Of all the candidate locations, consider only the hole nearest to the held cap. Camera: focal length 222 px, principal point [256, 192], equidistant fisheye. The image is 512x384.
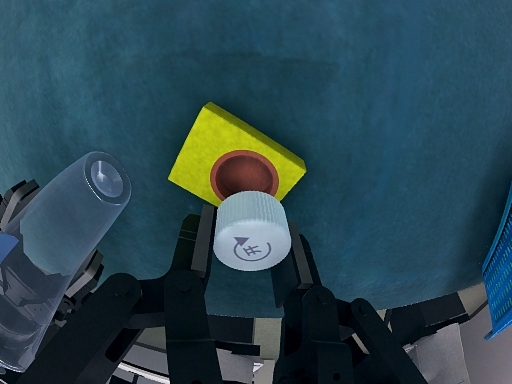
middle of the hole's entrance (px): [243, 182]
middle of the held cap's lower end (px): [250, 218]
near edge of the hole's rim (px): [248, 155]
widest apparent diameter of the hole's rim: 58 px
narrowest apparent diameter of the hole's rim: 49 px
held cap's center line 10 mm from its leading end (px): [251, 234]
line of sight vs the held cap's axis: 42 degrees
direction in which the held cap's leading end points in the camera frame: [-0.06, -0.57, 0.82]
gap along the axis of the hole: 29 mm
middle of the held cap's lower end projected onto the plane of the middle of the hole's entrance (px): [255, 185]
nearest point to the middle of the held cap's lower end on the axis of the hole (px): [236, 215]
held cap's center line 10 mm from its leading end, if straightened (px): [248, 234]
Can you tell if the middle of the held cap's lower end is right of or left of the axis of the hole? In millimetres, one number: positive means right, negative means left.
6
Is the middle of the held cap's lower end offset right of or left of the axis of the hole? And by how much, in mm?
6 mm right
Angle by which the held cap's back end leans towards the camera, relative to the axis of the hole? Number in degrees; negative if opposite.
0
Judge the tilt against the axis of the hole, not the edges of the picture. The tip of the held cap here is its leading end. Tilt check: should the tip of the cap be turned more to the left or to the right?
right
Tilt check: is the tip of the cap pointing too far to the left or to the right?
left
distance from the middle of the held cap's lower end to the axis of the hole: 6 mm
